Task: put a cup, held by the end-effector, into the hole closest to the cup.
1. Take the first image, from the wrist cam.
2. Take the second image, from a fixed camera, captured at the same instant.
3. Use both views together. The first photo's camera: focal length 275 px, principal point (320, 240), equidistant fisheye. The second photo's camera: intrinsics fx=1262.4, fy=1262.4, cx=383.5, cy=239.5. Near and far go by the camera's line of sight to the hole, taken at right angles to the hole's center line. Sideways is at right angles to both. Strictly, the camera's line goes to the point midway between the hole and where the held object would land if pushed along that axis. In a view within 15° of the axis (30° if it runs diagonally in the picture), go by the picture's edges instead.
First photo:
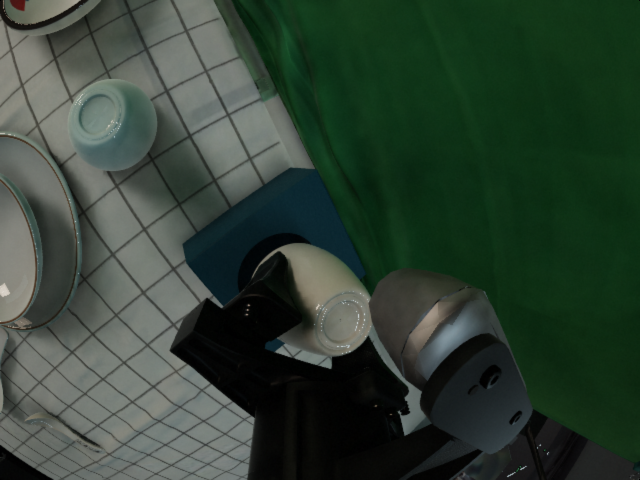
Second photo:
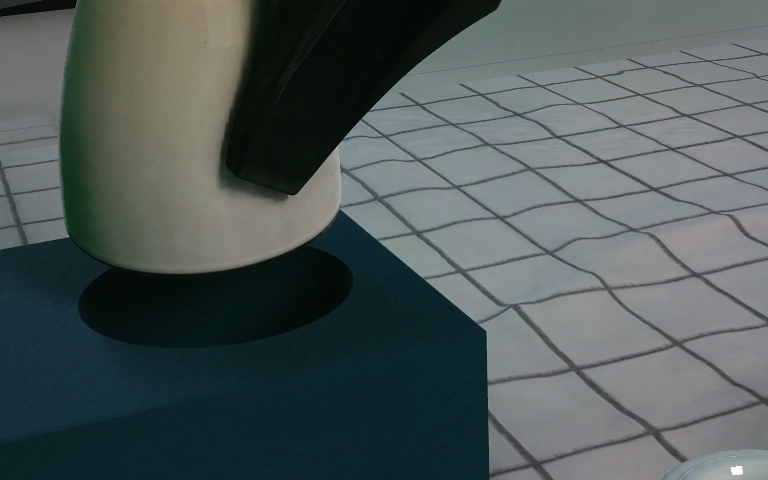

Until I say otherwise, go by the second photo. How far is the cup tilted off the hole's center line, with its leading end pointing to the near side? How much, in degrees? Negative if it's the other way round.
-11

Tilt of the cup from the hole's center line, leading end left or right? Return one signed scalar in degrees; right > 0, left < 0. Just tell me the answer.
-1

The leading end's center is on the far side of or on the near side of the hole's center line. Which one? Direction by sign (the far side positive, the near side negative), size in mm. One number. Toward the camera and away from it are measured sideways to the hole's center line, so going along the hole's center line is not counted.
3

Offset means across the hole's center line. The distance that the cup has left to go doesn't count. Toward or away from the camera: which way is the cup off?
Away from the camera

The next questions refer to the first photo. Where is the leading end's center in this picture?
(295, 289)

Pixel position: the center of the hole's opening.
(281, 276)

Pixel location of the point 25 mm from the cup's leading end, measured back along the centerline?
(308, 298)

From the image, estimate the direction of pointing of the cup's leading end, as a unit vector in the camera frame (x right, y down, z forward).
[-0.44, -0.09, 0.89]

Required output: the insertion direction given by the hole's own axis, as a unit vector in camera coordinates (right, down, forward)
[-0.51, -0.26, 0.82]

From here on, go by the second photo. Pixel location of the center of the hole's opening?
(217, 288)

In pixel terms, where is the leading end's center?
(204, 205)

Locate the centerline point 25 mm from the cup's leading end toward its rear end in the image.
(197, 124)

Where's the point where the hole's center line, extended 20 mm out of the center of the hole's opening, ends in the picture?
(210, 221)

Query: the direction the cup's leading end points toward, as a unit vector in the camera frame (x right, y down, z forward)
[0.00, 0.84, 0.54]

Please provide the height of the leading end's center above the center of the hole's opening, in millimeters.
24

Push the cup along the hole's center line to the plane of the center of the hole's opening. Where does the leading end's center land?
(212, 284)

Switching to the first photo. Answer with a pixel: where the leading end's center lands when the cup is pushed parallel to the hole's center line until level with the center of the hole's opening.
(283, 278)

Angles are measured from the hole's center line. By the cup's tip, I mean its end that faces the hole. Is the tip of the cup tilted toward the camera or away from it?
away

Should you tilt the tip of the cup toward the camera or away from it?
toward
